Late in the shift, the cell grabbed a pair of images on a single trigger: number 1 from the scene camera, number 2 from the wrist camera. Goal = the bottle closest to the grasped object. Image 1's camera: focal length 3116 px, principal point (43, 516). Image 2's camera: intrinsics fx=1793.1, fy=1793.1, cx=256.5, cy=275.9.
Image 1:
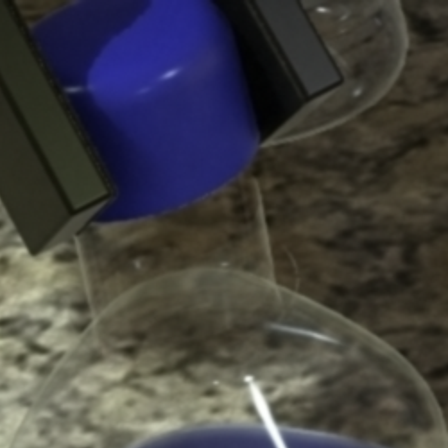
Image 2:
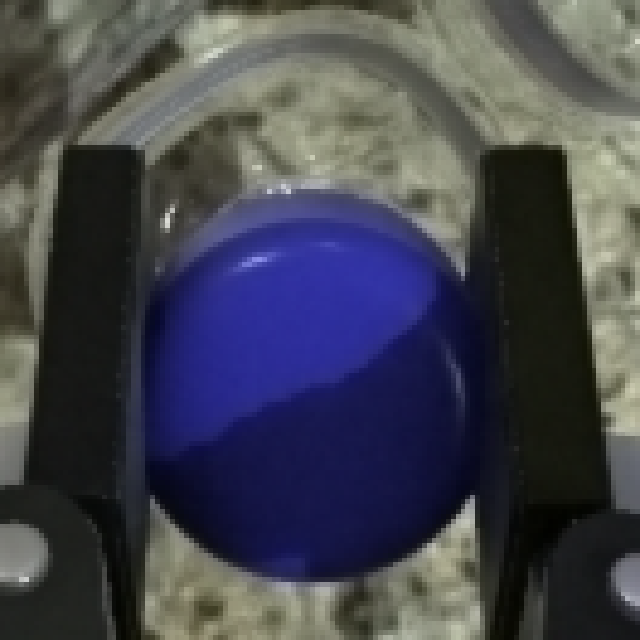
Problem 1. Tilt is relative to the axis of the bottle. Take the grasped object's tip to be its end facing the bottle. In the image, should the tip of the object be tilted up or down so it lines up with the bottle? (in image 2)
down
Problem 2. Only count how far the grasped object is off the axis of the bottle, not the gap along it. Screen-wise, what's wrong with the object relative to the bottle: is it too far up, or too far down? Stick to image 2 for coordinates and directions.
It's too far down on the screen.
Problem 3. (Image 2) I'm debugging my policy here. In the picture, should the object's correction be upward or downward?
Upward
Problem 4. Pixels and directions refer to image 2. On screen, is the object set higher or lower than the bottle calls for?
lower
